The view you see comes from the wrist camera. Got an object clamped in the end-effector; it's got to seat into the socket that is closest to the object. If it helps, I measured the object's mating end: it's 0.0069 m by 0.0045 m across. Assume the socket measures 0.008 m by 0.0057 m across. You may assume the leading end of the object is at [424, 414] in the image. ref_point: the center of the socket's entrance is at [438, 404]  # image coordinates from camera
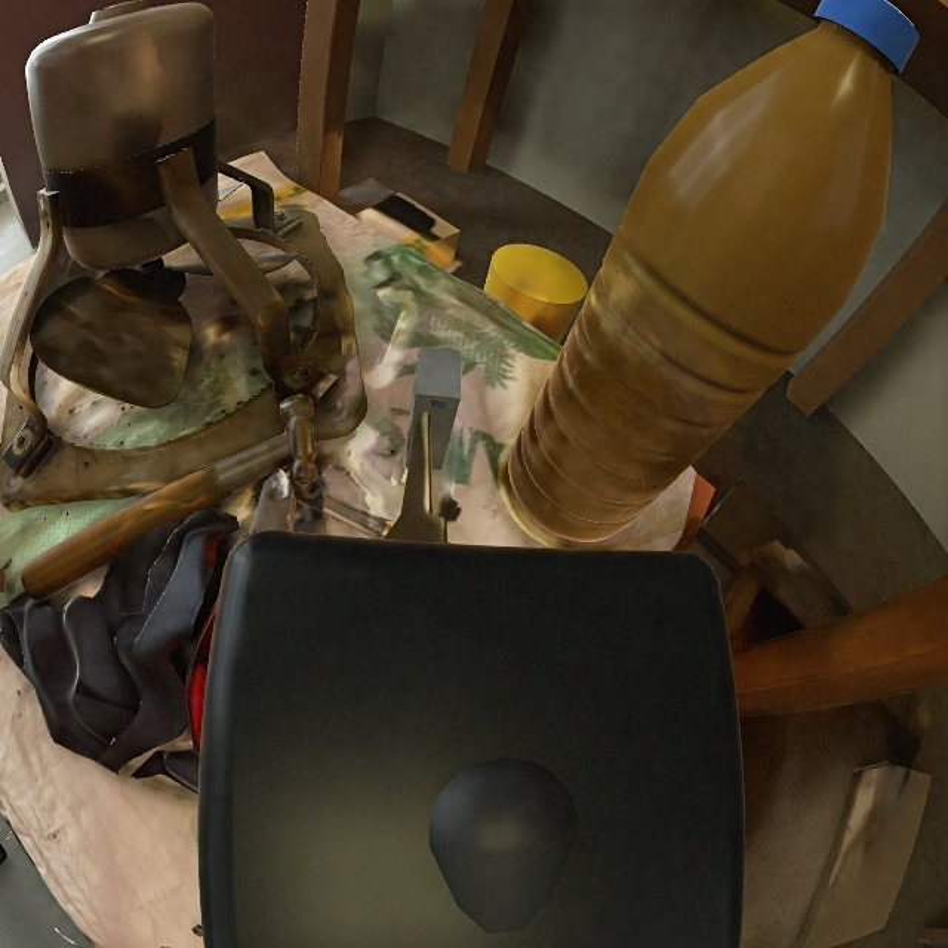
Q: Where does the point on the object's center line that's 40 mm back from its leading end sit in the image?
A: [418, 494]

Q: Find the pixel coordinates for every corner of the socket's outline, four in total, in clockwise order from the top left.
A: [431, 400], [448, 401], [446, 409], [429, 407]

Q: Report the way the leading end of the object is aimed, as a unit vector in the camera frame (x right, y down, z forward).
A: [0.00, -0.87, 0.49]

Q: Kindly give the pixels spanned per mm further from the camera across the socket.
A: 1.3

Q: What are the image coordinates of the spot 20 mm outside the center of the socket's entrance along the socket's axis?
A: [438, 439]

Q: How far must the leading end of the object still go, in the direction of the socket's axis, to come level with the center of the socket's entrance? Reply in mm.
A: 11.4 mm

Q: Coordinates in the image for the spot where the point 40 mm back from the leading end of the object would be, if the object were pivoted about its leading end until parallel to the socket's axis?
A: [421, 494]

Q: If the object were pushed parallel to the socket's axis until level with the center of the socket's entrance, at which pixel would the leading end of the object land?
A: [425, 395]

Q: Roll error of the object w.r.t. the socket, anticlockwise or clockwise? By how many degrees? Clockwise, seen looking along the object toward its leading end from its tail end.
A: Can't tell exactly from this view: somewhere between 13° anticlockwise and 51° anticlockwise. I'd look again from closer, or from another side.

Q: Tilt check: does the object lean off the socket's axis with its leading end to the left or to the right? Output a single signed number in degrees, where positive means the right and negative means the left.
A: +1

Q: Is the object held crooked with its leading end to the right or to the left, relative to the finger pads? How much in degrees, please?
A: 0°

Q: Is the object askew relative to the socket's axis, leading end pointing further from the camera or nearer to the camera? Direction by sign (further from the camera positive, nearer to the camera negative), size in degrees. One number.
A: -1

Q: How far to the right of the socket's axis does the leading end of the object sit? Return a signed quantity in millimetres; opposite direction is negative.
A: -6.6

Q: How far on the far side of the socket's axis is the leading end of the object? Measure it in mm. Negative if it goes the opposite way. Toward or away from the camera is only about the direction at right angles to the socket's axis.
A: -6.7

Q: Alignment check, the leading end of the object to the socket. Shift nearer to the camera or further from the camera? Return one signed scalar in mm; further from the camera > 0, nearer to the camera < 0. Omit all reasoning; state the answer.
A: +6.7
